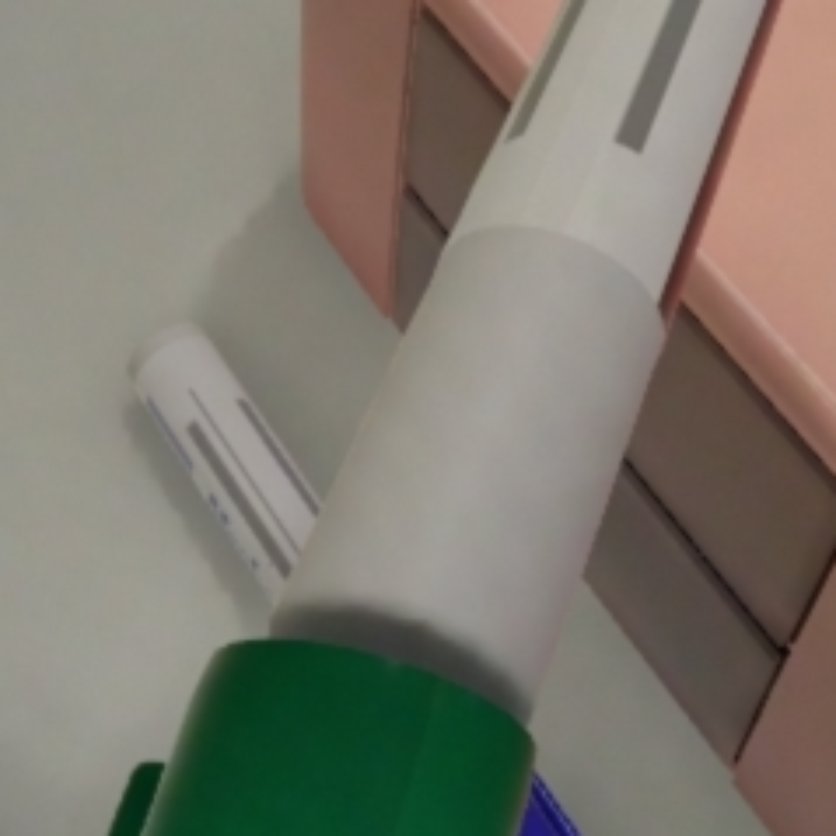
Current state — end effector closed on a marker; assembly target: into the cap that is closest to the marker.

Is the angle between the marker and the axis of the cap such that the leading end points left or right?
Left

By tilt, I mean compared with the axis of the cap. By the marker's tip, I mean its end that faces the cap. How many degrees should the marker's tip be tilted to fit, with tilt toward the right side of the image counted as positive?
5.0°

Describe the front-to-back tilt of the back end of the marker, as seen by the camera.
Leaning away from the camera

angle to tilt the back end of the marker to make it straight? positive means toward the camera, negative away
+7.6°

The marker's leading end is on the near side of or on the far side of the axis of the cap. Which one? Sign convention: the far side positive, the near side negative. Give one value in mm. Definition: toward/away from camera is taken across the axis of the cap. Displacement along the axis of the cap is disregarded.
0

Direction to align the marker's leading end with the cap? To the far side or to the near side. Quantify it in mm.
0 mm

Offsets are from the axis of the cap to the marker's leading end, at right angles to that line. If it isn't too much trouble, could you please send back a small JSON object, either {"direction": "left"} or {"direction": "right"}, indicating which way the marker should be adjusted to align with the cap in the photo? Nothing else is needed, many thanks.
{"direction": "left"}

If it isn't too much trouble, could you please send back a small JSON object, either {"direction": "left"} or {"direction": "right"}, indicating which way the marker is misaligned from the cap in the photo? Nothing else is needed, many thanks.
{"direction": "right"}

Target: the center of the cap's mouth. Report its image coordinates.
[371, 712]

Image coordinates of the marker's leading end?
[393, 686]

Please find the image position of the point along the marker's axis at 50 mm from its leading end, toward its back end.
[667, 21]

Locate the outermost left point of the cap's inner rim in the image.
[222, 668]

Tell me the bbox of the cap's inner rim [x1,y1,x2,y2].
[222, 646, 520, 771]

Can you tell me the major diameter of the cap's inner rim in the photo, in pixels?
309 px

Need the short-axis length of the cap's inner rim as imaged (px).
95 px

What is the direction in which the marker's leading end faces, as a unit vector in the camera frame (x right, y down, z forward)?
[-0.27, 0.67, -0.69]

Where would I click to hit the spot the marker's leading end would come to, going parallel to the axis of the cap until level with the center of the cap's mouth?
[383, 718]
